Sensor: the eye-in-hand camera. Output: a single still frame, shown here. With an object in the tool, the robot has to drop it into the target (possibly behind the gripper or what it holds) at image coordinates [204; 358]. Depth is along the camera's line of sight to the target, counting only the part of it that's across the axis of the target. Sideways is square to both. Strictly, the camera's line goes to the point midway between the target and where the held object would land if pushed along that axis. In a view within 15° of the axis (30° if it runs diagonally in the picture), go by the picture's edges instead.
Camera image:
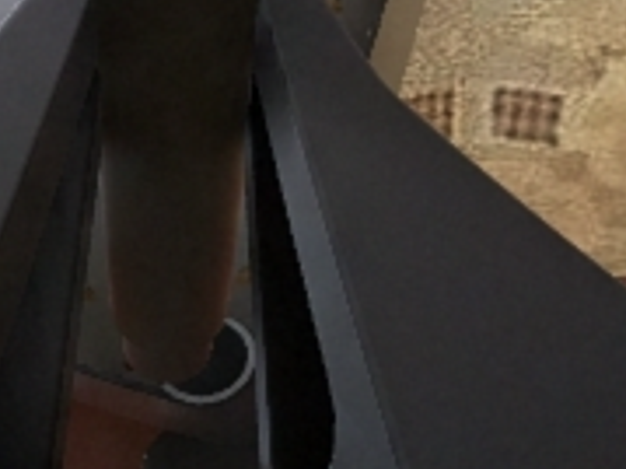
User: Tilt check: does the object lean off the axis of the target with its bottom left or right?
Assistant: Left
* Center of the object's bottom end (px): [167, 347]
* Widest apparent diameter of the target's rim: 83 px
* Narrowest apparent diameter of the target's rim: 71 px
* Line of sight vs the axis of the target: 24 degrees
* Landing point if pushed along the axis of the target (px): [185, 369]
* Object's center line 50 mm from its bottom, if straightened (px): [62, 210]
